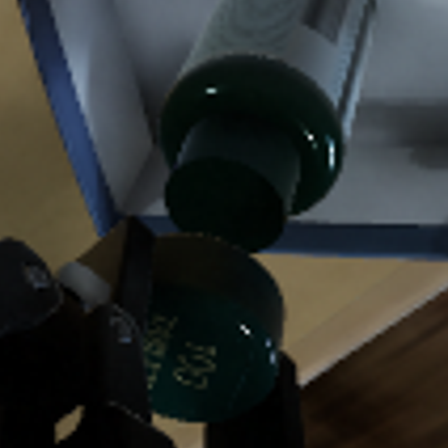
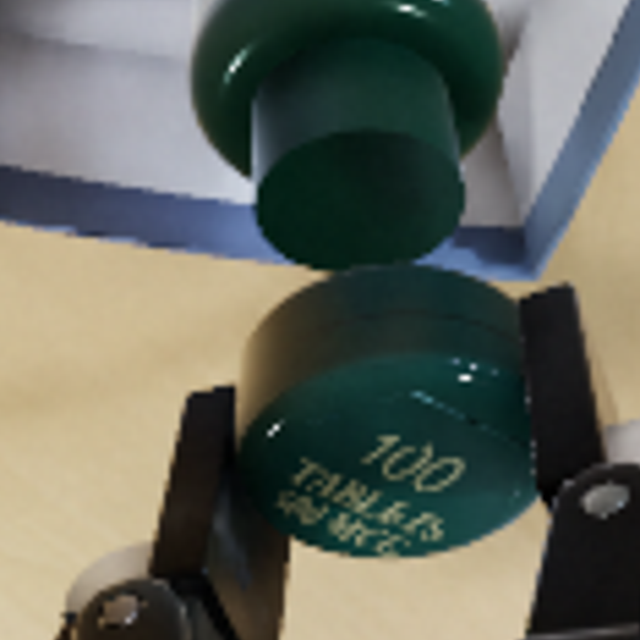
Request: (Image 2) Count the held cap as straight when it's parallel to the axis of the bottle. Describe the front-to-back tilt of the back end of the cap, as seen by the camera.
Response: Leaning toward the camera
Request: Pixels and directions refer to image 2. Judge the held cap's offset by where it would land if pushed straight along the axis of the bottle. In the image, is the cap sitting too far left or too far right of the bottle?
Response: Right
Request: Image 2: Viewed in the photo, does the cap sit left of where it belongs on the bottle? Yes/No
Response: No
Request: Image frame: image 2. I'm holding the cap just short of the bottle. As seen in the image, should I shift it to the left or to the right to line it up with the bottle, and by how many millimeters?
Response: To the left, 1.7 mm
